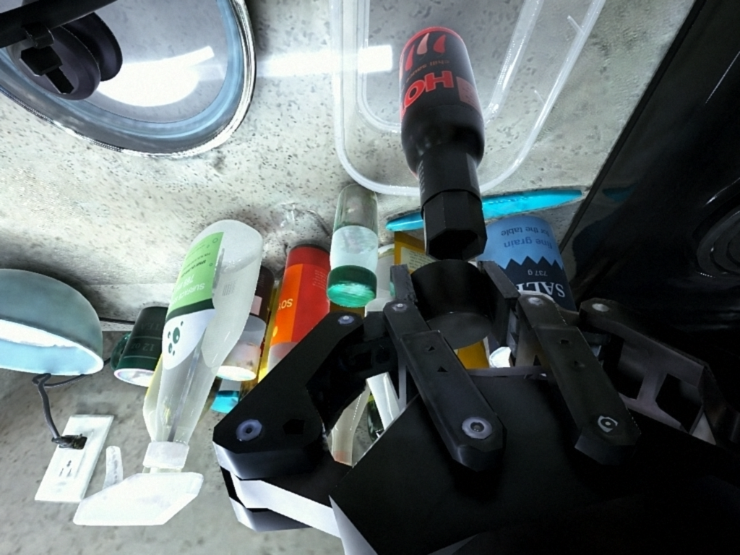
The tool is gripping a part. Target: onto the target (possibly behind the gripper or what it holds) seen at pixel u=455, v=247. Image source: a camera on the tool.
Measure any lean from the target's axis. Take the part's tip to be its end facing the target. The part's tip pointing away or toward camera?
away
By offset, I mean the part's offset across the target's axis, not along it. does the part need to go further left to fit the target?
no
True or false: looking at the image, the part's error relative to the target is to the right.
False
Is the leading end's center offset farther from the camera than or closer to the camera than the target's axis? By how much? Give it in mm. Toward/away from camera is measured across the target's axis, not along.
farther, 3 mm
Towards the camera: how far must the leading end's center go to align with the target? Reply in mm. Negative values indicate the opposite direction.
+3
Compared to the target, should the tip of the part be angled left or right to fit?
Right.
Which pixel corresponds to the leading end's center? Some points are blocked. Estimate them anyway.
(441, 283)
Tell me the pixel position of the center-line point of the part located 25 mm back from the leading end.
(451, 332)
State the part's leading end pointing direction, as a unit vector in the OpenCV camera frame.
[-0.04, -0.79, 0.61]
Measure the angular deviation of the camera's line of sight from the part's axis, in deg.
55 deg
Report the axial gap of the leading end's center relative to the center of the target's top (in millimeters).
17 mm
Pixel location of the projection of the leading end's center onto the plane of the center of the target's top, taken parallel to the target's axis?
(439, 252)
